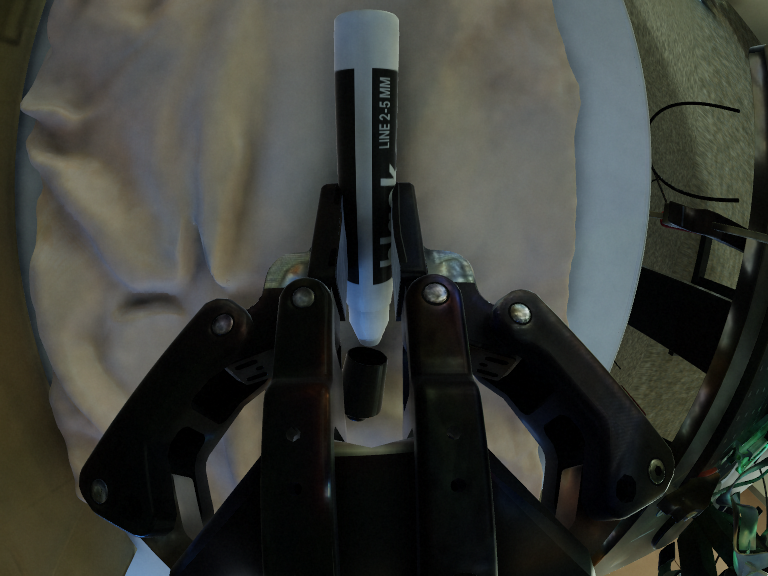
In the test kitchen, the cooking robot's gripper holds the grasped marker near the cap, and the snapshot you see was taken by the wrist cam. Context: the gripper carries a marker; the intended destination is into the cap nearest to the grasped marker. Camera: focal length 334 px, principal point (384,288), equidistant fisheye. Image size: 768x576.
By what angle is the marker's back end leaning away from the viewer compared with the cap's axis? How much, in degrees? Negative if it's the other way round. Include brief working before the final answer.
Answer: If it were straight, the marker would be seen about 66° from end-on
It's seen about 51° from end-on
Its back end leans 66 - 51 = 15° toward the viewer, so its leading end points away from the viewer
=> -15

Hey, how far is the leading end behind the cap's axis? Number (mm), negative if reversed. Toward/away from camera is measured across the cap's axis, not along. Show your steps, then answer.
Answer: Leading end at (369,339), cap at (367,355)
Gap along the axis ≈ 5.5 mm
Pushed straight in, it lands at (367,352)
Its miss has a component of 3.1 px away from the viewer
Scale that way ≈ 1.16 px/mm
Offset = 3.1 / 1.16 = 2.7 mm
=> 2.7

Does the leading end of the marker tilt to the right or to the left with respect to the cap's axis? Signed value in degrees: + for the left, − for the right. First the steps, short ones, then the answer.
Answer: Leading end at (369,339)
50 mm back along its center line: (367,211)
If it were straight, that would be at (395,207)
The difference has a component of 25.3 px to the left
At about 3.06 px/mm, that's 25.3 / 3.06 = 8.3 mm
Its back end leans asin(8.3 / 50) = 10° that way, so its leading end points to the right
=> -10

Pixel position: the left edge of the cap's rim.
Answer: (348,352)

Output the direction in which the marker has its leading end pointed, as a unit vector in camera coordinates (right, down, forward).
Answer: [-0.01, 0.87, 0.50]
